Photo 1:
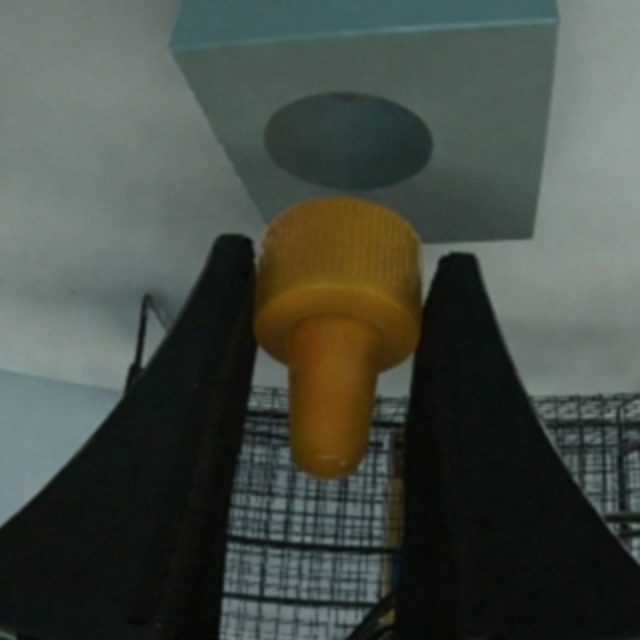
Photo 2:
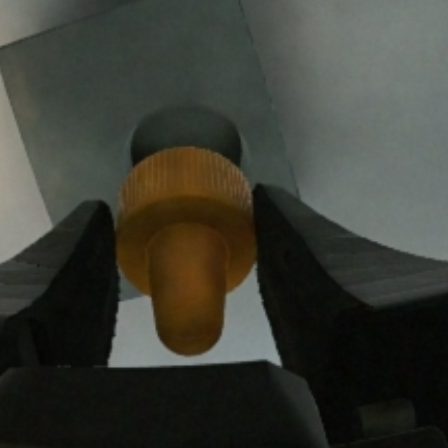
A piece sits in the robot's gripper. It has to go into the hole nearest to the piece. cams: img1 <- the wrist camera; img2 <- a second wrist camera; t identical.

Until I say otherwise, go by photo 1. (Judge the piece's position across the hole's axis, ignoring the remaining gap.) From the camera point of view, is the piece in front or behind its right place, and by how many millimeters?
In front, 3 mm
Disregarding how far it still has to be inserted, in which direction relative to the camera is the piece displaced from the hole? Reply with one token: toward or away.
toward
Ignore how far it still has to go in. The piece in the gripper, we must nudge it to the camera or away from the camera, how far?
Away from the camera, 3 mm.
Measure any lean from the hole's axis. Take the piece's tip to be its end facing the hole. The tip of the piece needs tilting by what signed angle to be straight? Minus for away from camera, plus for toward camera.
+16°
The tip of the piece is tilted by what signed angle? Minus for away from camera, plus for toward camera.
-16°
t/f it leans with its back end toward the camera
true
